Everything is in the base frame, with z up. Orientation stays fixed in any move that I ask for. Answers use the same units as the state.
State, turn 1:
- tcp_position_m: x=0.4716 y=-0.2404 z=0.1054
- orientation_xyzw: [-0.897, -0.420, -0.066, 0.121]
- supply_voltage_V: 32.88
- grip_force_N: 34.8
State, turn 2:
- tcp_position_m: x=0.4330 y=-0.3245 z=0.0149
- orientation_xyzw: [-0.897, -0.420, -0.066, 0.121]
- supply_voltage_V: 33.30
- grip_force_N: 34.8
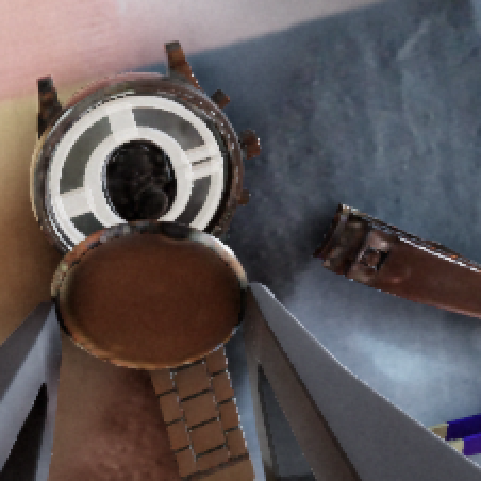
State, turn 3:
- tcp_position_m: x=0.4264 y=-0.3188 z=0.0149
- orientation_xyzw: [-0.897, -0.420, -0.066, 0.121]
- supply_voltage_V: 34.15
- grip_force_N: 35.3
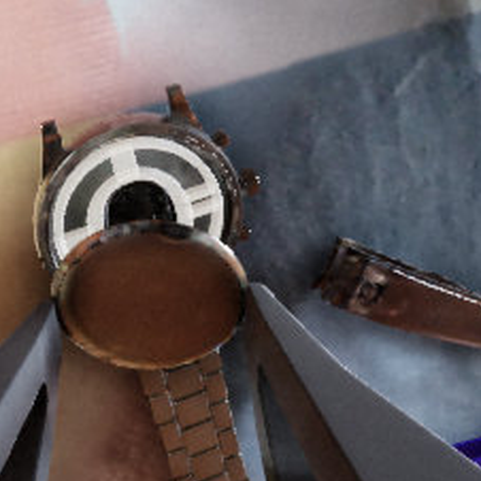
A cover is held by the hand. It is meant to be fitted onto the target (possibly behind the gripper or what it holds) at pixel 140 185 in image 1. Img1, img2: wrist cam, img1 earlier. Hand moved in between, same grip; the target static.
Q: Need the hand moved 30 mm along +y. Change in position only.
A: x=0.0000 y=0.0300 z=0.0000
